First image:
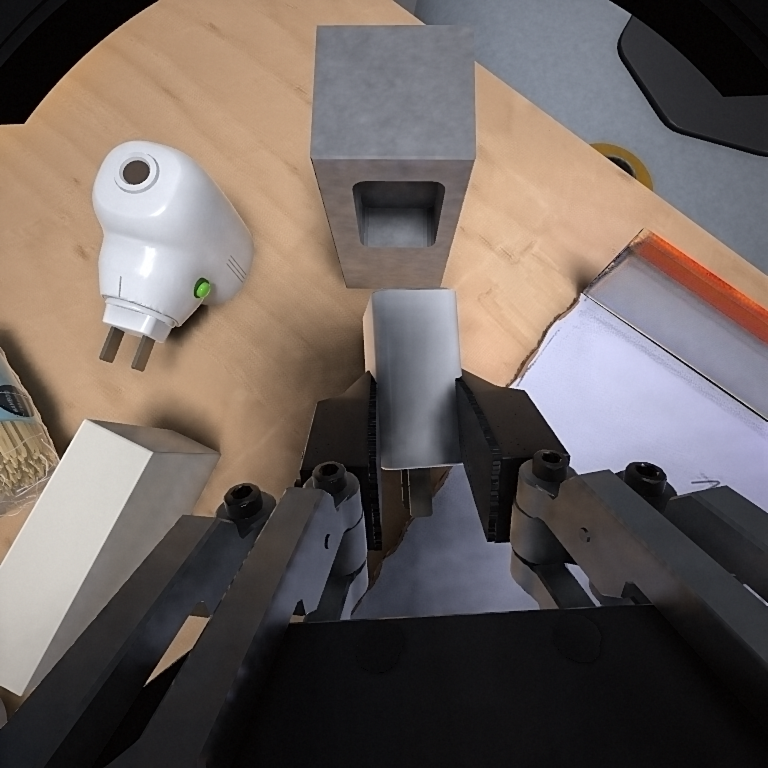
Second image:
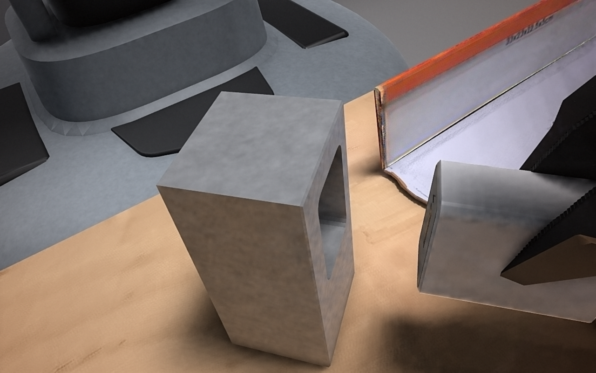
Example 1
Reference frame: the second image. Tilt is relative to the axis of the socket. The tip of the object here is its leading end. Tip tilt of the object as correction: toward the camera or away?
As correction, the tip should be tilted 6.7° away from the camera.
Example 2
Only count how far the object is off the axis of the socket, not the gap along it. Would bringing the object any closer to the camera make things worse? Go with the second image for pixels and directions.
No
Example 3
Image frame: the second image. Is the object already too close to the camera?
No
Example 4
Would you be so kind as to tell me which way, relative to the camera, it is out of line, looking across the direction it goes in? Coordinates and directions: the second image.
Away from the camera
